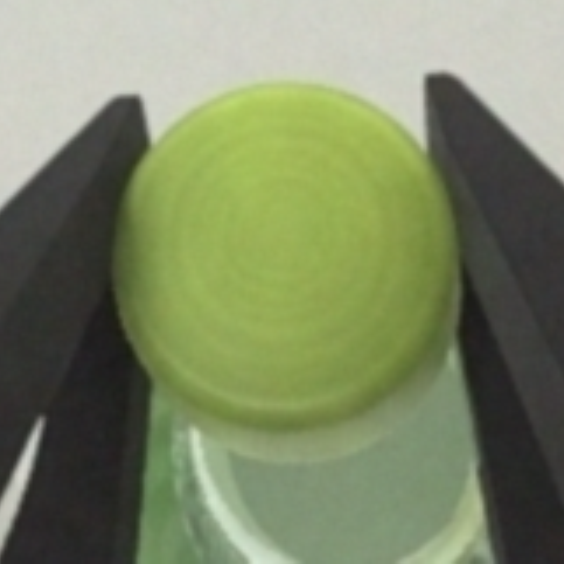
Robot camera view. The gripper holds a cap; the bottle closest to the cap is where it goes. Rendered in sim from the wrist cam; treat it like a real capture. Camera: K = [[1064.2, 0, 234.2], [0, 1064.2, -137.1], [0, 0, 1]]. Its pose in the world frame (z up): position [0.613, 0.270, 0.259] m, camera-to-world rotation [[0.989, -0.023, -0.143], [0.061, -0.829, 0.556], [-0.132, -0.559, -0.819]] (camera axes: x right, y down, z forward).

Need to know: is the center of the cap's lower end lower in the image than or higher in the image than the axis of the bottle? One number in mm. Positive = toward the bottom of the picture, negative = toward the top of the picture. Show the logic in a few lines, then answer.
Leading end at (292, 279), bottle at (337, 401)
Gap along the axis ≈ 3.2 mm
Pushed straight on, it lands at (295, 287)
Its miss has a component of 114.4 px toward the top of the picture
Scale that way ≈ 11.74 px/mm
Offset = 114.4 / 11.74 = 9.7 mm
Final answer: -9.7
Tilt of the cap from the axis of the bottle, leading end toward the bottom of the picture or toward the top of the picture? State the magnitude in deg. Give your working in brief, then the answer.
Leading end at (292, 279)
10 mm back along its center line: (282, 240)
If it were straight, that would be at (282, 251)
The difference has a component of 11.0 px toward the top of the picture
At about 12.11 px/mm, that's 11.0 / 12.11 = 0.9 mm
Its tail end leans asin(0.9 / 10) = 5° that way, so its leading end points toward the bottom of the picture
Final answer: 5° down
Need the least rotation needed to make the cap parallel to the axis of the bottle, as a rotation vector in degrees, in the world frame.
[5, 0, 0]
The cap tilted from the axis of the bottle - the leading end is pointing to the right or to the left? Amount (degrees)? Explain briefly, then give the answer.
Leading end at (292, 279)
10 mm back along its center line: (282, 240)
If it were straight, that would be at (282, 251)
The difference has a component of 0.1 px to the left
At about 11.74 px/mm, that's 0.1 / 11.74 = 0.0 mm
Its tail end leans asin(0.0 / 10) = 0° that way
Final answer: 0°
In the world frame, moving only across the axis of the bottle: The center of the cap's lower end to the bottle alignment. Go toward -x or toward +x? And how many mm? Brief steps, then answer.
Move to the right ≈ 3.4 mm, along [1.00, 0.06, 0.00]
Move toward the bottom of the picture ≈ 9.7 mm, along [0.06, -1.00, 0.00]
x: 3.4 × 1.0 + 9.7 × 0.06 = 4.0 mm
Final answer: 4.0 mm +x
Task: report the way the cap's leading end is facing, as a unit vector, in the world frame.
[0.01, -0.09, -1.00]
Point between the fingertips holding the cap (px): (286, 130)
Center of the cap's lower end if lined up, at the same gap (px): (335, 395)
